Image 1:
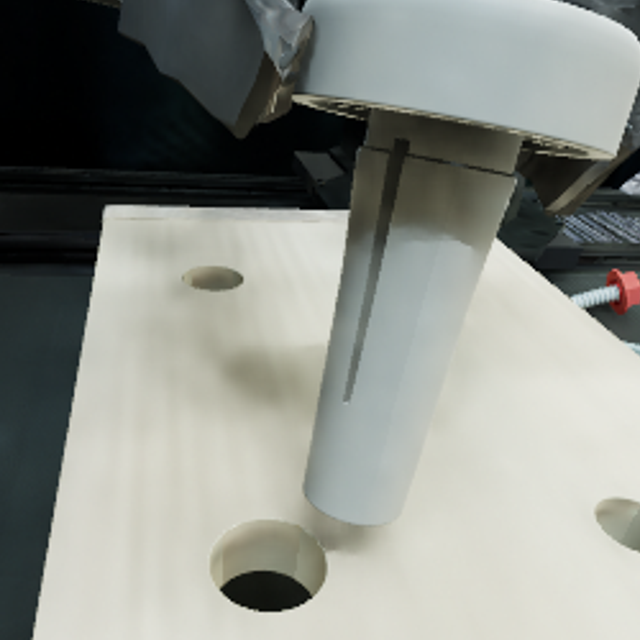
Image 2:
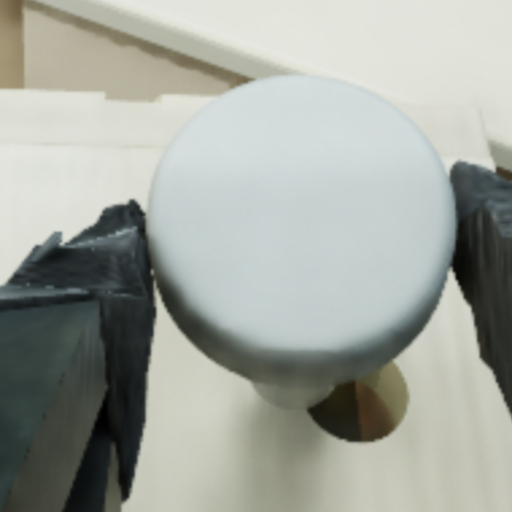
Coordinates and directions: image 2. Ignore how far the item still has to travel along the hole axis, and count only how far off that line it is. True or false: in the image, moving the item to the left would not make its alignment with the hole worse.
False
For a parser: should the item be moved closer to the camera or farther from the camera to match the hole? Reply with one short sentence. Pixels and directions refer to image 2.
It should be moved farther from the camera.
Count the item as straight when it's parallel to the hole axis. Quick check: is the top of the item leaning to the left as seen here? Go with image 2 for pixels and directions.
Yes.
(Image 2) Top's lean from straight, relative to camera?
13° toward the camera.
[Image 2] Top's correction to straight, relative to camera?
13° away from the camera.
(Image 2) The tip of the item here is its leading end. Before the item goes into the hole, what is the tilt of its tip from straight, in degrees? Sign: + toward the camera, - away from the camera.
-13°
